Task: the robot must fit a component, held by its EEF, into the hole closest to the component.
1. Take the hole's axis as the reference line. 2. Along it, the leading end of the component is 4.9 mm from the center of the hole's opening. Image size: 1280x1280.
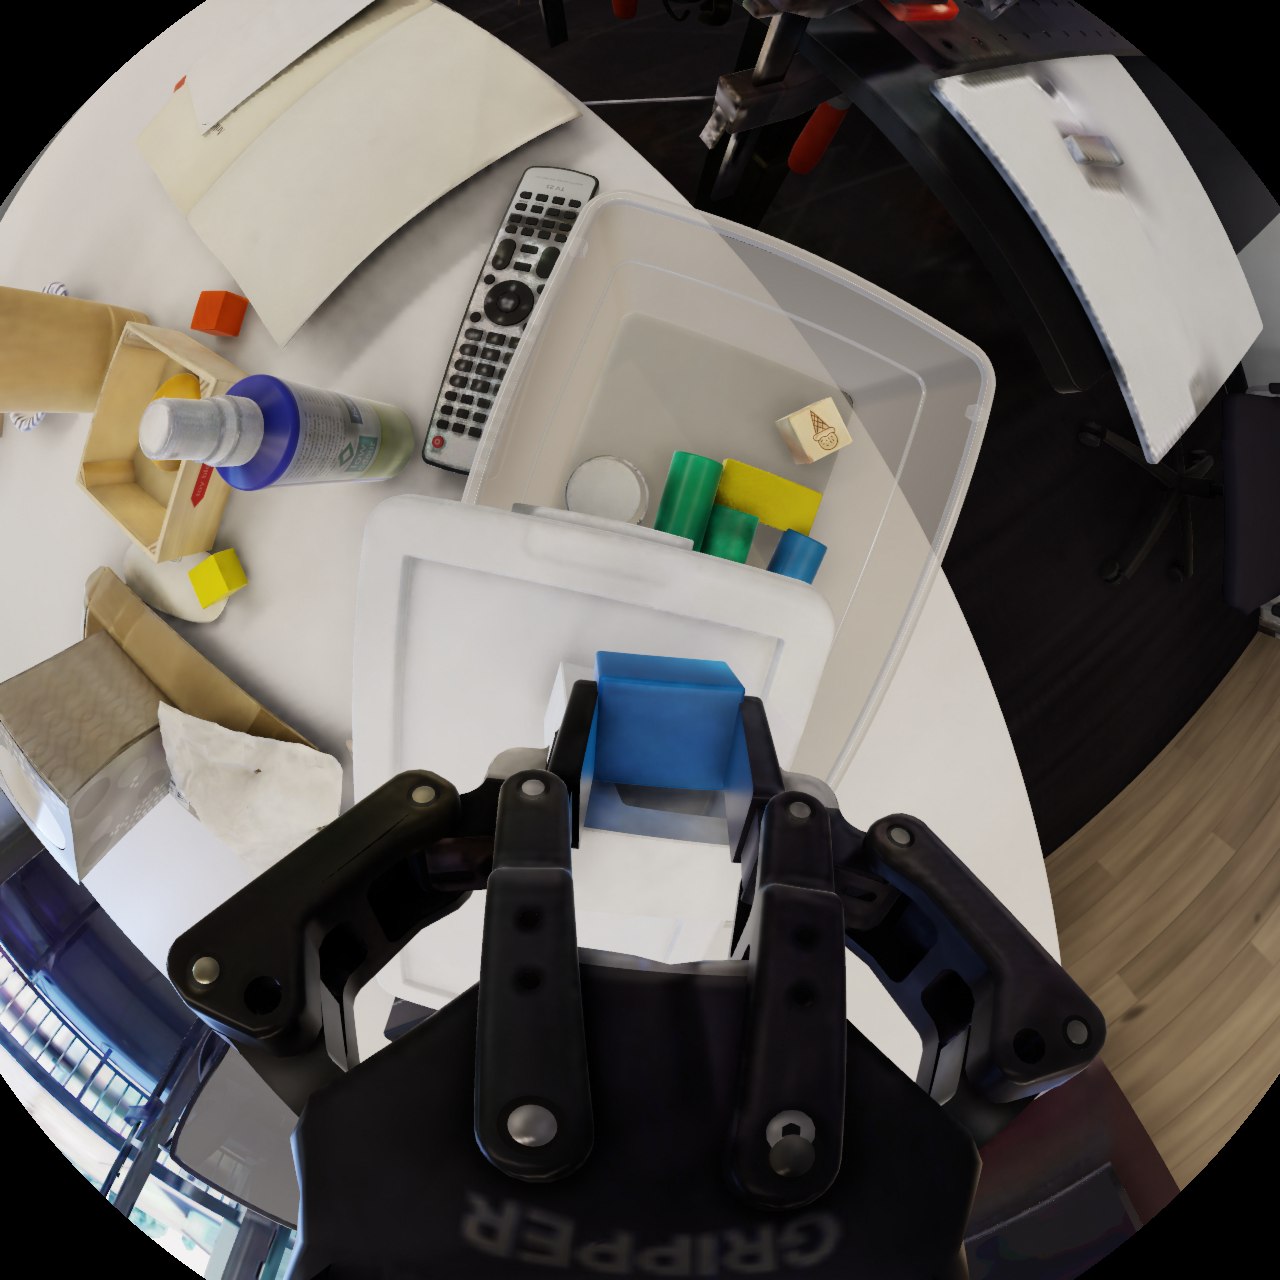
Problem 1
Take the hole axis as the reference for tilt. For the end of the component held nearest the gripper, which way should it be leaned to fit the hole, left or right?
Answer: right
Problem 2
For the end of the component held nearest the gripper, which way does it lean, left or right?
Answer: left
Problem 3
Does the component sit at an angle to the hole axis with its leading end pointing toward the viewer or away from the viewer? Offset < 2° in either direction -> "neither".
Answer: away
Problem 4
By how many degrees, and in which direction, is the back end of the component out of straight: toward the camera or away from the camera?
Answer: 6°, toward the camera
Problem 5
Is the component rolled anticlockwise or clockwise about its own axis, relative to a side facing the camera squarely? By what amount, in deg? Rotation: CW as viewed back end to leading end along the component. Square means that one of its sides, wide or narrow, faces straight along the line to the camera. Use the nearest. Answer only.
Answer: anticlockwise, 6°
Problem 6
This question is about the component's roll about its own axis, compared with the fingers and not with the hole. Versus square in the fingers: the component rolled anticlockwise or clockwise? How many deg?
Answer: anticlockwise, 2°
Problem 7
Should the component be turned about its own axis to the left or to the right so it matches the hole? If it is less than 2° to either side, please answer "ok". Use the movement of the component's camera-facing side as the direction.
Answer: right
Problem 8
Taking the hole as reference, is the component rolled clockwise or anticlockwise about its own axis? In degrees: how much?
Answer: clockwise, 10°
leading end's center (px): (653, 770)
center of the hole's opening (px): (676, 793)
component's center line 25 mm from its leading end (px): (665, 685)
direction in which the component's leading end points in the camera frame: [-0.10, 0.94, 0.34]
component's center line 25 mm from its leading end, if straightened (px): (685, 687)
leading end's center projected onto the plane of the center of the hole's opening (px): (647, 784)
